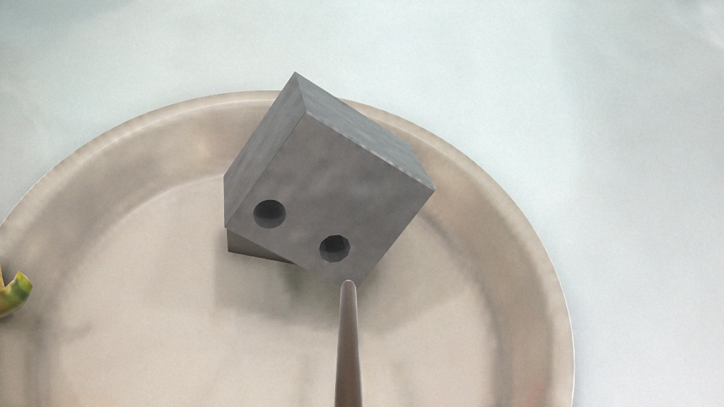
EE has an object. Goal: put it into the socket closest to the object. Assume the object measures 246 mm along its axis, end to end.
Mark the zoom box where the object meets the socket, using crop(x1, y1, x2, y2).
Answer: crop(270, 190, 450, 370)
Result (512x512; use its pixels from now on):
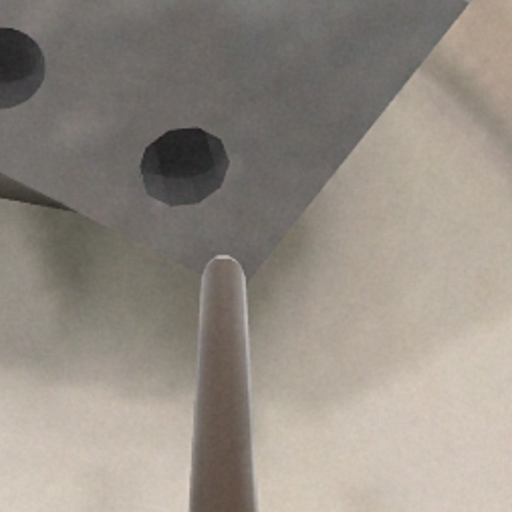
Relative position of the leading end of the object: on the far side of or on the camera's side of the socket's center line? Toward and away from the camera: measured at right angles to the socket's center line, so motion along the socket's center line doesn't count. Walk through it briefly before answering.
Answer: Leading end at (223, 270), socket at (183, 167)
Gap along the axis ≈ 22.3 mm
Pushed straight in, it lands at (190, 153)
Its miss has a component of 11.7 px towards the camera
Scale that way ≈ 8.06 px/mm
Offset = 11.7 / 8.06 = 1.5 mm
So: camera's side
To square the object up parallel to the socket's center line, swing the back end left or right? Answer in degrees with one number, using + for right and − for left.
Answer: 6
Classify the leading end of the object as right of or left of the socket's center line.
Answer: right
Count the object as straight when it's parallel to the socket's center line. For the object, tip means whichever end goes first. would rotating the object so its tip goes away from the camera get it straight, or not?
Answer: no
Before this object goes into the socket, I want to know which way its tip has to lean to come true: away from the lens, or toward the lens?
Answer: Toward the lens
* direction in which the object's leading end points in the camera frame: [-0.02, -0.28, 0.96]
